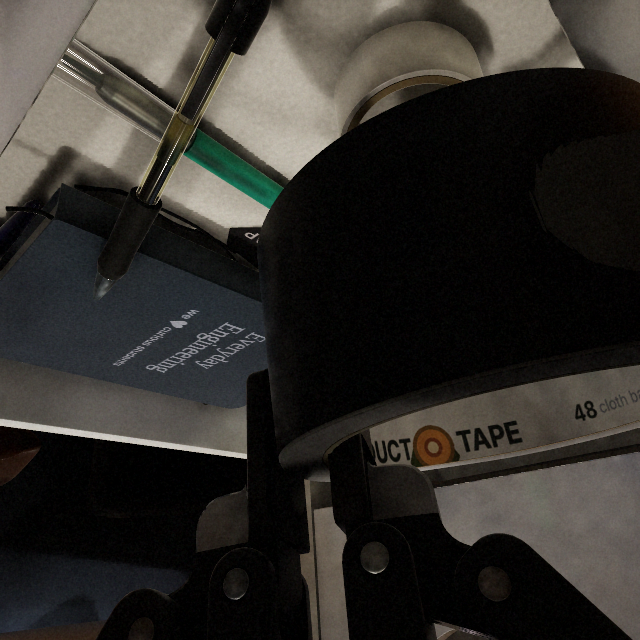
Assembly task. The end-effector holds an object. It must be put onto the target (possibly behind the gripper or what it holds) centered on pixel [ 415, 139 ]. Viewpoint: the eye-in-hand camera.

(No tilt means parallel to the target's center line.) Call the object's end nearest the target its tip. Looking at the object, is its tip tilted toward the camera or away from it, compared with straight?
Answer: toward
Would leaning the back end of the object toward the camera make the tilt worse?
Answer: No
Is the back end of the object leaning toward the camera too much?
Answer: No
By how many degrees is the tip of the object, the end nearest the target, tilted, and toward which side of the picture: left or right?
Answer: 3° to the left
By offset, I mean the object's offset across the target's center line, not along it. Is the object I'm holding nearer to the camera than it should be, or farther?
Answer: It's nearer than it should be.
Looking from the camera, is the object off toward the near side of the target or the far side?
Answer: Near side
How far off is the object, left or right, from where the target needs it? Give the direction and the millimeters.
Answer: 4.2 mm right
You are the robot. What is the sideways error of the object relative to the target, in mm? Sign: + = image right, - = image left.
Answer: +4.2 mm
